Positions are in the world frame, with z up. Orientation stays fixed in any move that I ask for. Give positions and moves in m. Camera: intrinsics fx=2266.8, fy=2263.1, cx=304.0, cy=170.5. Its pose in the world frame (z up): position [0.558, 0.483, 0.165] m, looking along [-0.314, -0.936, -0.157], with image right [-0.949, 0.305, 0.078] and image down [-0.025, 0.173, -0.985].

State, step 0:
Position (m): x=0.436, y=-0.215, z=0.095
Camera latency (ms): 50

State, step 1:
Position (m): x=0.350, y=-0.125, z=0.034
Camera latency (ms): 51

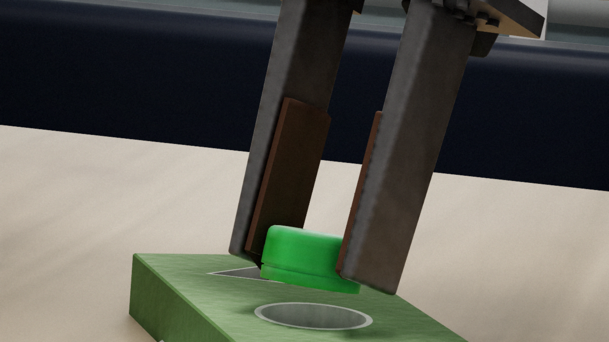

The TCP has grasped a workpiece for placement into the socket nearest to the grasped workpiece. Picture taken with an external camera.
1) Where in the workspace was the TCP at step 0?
x=0.436, y=-0.215, z=0.095
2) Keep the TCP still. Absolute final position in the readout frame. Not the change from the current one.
x=0.350, y=-0.125, z=0.034
